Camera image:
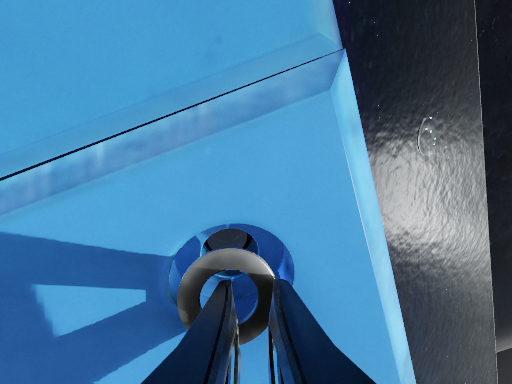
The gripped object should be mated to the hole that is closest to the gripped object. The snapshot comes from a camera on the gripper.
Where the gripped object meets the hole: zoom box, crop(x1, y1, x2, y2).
crop(150, 150, 370, 370)
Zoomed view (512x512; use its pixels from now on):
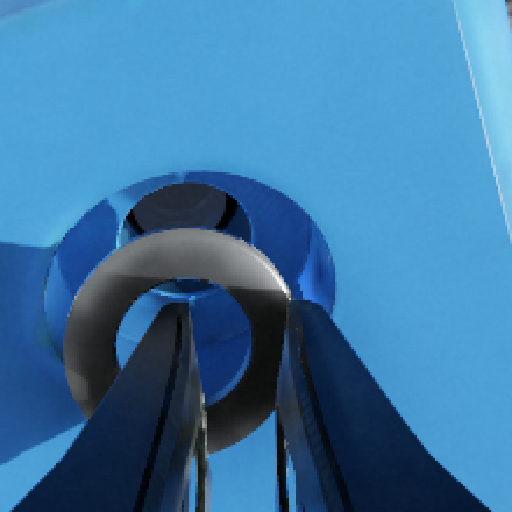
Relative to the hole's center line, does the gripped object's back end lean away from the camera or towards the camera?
Towards
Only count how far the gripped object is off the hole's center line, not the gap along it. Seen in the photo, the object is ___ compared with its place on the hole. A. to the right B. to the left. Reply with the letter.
B
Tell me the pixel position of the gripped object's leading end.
(183, 338)
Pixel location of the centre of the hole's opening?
(193, 301)
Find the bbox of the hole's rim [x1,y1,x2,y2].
[45, 173, 334, 414]
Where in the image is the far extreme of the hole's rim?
(203, 413)
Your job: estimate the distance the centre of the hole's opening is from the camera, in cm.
10.8 cm
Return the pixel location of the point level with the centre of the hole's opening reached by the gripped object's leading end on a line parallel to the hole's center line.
(180, 304)
